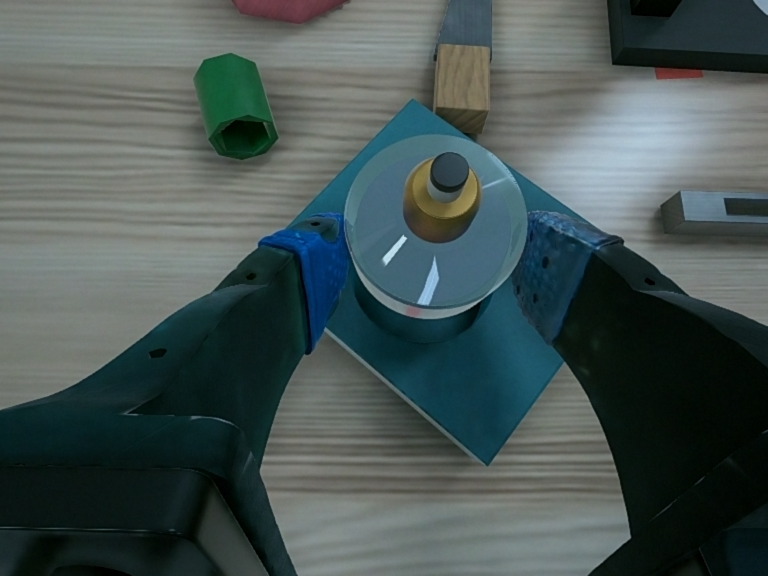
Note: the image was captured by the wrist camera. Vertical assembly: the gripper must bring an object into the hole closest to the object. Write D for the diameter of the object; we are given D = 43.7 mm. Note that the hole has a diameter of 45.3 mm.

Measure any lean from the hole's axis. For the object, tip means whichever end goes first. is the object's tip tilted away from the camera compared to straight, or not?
yes

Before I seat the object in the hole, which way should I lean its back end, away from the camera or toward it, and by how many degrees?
Away from the camera, by 5.6 degrees.

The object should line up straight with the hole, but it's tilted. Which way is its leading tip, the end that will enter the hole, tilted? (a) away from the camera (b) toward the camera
a

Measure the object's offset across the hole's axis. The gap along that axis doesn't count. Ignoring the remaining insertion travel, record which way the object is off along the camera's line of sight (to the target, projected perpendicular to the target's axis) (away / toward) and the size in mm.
Away, 3.8 mm

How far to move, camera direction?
3.8 mm toward the camera.
